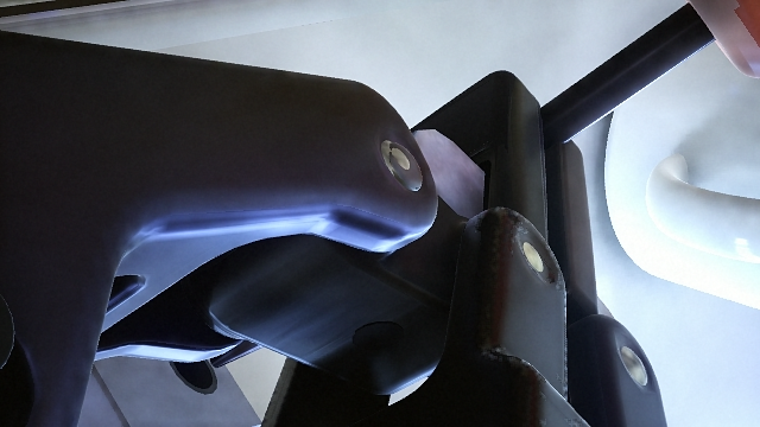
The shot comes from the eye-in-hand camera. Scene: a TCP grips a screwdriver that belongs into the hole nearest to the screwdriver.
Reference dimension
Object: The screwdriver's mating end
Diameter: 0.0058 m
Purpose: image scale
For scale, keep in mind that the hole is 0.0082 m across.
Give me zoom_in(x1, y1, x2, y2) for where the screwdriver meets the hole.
zoom_in(170, 300, 290, 420)
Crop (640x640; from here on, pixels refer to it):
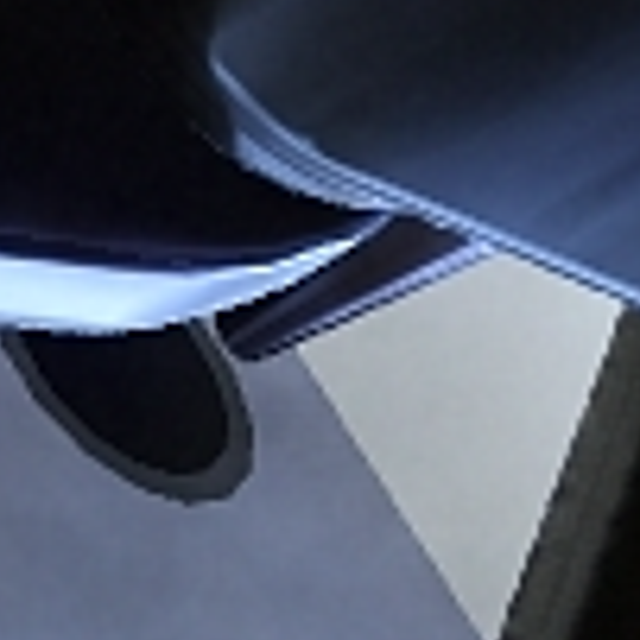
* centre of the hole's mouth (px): (121, 359)
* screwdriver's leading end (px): (239, 334)
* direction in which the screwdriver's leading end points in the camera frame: [-0.76, 0.55, 0.35]
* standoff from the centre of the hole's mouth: 1.5 mm
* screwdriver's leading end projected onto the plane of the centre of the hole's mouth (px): (204, 365)
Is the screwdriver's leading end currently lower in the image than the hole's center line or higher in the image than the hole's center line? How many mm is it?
lower, 1.8 mm
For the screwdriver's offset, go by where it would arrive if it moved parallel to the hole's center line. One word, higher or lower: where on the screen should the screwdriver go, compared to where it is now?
higher
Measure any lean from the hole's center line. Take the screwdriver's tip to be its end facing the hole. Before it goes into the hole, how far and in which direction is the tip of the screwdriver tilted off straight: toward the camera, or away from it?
6° away from the camera
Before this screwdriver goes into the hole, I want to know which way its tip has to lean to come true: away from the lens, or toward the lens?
Toward the lens
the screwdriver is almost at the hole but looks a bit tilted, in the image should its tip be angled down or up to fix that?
its tip should be angled down.
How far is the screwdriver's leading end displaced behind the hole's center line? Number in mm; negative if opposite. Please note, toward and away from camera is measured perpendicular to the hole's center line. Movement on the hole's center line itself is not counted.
3.4
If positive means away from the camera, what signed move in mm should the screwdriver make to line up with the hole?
-3.4 mm
